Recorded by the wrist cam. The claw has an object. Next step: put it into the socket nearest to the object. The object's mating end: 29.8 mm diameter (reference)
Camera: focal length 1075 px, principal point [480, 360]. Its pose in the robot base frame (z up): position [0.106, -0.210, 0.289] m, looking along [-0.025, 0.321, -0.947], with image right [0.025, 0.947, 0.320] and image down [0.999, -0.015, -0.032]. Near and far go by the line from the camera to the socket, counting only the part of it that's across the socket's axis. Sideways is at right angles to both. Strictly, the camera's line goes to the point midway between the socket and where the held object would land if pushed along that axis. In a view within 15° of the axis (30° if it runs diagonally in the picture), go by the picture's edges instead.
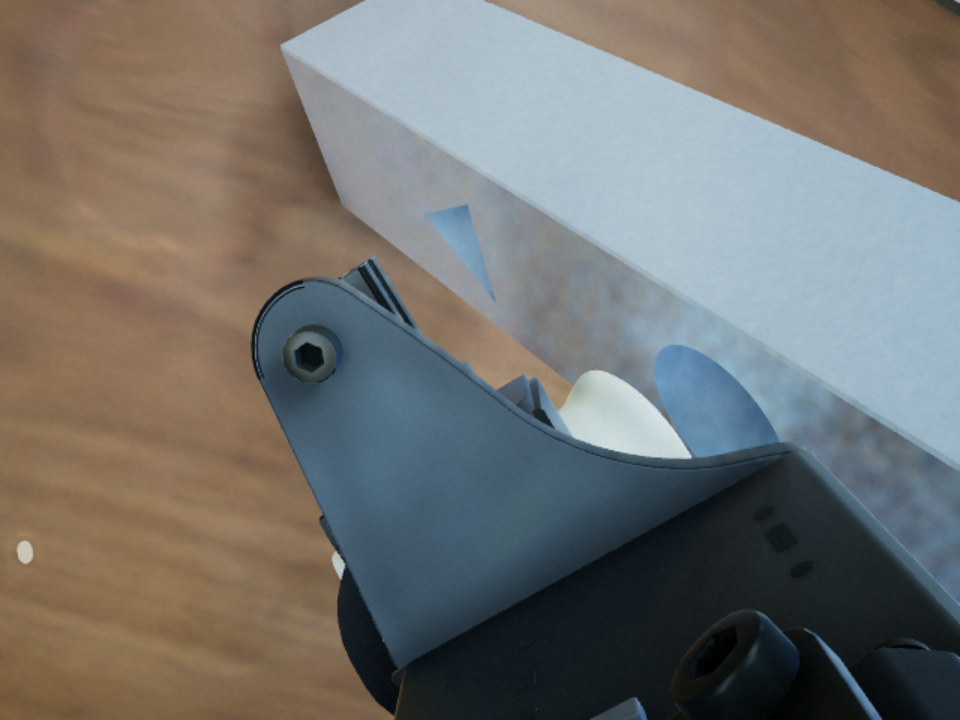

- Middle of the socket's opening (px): [718, 424]
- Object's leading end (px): [641, 447]
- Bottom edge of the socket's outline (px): [778, 501]
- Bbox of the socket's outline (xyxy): [654, 344, 789, 502]
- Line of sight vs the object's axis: 68°
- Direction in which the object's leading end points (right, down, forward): [0.79, -0.54, 0.30]
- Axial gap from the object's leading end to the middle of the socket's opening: 14.3 mm
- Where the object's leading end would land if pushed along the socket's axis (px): [706, 399]

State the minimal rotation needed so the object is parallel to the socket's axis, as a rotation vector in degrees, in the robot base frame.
[1, 1, 0]

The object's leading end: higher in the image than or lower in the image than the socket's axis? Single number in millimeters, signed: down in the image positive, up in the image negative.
-4.4

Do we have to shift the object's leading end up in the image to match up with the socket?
No

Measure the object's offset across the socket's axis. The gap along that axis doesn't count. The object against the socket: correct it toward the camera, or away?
away

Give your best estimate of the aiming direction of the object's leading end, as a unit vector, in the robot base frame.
[-0.53, 0.85, -0.02]

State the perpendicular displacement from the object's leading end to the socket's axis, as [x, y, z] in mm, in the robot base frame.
[4.2, 2.6, -0.9]
